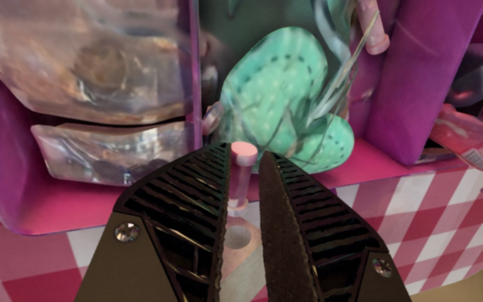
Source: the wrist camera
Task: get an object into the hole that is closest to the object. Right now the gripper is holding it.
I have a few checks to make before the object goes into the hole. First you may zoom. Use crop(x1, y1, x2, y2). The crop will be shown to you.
crop(140, 110, 300, 270)
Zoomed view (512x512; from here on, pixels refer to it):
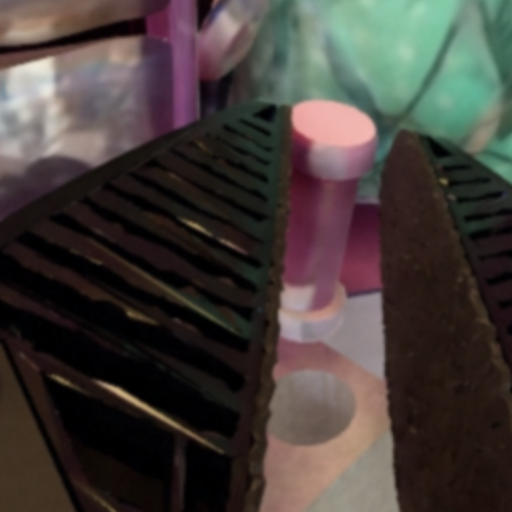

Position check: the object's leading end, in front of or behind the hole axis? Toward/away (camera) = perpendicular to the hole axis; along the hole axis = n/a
Behind

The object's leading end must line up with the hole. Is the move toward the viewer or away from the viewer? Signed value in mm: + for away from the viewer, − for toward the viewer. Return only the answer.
-2.8

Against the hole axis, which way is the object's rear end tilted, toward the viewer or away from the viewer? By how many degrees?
2° toward

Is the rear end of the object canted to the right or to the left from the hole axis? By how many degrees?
12° right

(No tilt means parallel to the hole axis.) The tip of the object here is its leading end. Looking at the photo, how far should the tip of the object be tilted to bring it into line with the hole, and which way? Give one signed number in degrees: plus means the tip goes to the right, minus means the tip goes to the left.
12°

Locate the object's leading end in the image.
(300, 315)

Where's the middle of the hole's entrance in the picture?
(306, 405)

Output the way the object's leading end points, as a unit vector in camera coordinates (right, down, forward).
[-0.18, 0.85, 0.50]

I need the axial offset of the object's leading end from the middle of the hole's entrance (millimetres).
16.1

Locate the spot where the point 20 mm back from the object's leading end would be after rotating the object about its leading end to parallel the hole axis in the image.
(293, 204)

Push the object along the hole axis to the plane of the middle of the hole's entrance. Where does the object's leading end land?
(305, 392)
